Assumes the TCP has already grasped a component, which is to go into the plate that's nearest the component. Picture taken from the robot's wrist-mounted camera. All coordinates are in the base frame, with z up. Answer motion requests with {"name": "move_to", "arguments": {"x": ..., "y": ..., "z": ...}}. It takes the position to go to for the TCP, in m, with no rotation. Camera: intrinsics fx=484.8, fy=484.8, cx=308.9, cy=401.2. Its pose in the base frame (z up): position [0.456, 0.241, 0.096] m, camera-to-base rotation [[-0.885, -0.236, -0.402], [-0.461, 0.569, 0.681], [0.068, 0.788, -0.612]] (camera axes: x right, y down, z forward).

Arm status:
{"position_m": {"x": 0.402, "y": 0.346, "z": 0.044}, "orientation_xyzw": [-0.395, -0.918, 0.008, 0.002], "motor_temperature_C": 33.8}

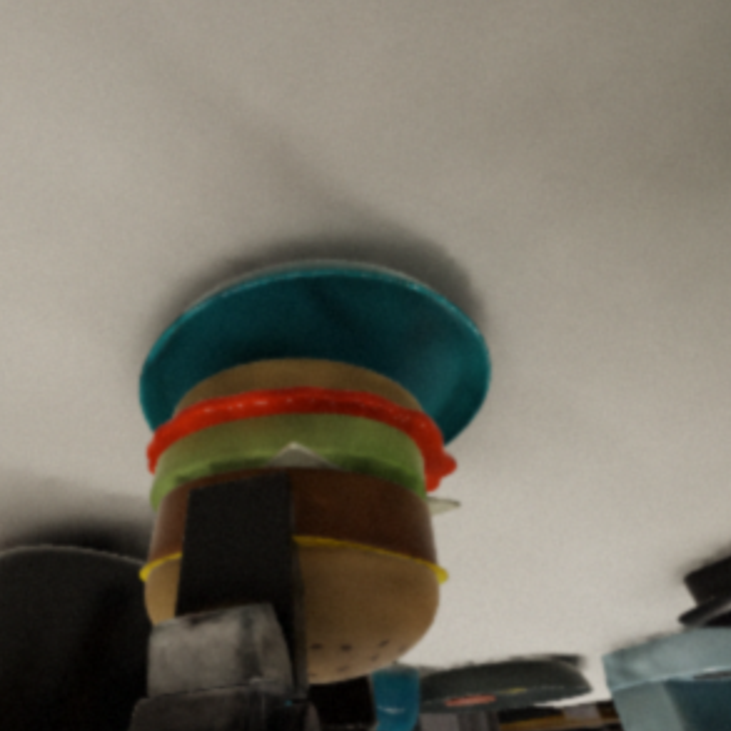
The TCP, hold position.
{"name": "move_to", "arguments": {"x": 0.402, "y": 0.346, "z": 0.044}}
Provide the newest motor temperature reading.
33.8 C
